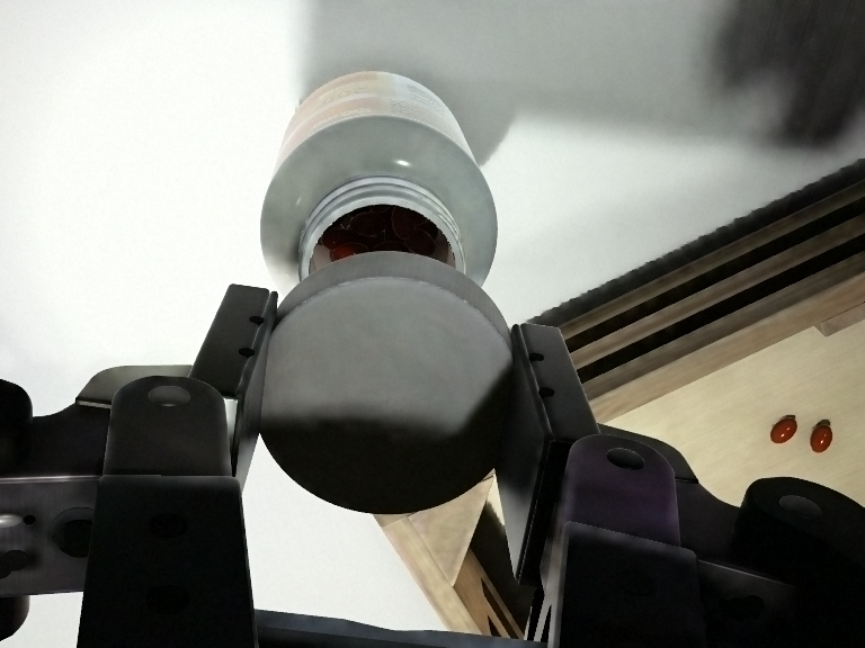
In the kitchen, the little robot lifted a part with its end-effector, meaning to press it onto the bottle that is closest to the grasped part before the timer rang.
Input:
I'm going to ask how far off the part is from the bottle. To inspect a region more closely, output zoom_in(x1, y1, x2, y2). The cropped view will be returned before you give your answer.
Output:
zoom_in(160, 30, 660, 530)
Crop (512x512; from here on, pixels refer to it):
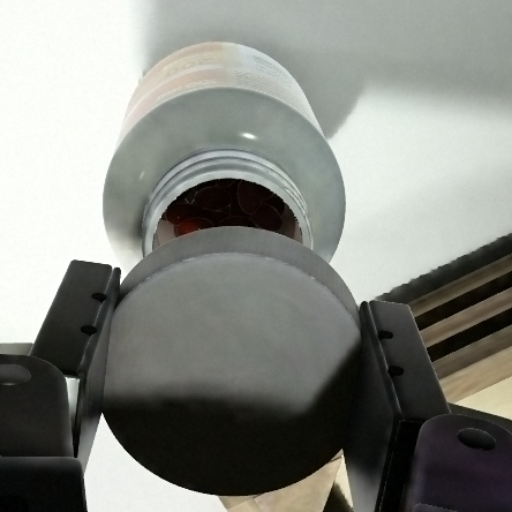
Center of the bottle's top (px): (228, 251)
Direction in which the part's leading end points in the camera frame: [-0.02, -0.40, 0.92]
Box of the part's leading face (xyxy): [103, 225, 364, 460]
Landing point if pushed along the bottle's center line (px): (224, 226)
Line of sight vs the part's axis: 26.1°
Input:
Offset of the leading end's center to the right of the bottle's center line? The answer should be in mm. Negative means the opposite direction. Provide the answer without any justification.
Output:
0
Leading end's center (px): (234, 349)
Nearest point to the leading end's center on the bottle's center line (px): (239, 380)
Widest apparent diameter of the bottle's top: 167 px
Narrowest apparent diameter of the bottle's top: 155 px
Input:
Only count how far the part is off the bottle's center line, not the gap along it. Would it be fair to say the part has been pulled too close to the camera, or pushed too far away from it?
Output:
pulled
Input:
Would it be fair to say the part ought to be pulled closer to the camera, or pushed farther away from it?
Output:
pushed
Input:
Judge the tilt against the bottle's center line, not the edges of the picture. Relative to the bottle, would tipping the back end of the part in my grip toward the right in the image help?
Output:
Yes
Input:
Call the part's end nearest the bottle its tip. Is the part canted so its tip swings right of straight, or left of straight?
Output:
Right
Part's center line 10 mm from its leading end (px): (232, 379)
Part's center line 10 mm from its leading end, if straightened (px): (236, 380)
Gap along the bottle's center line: 57 mm
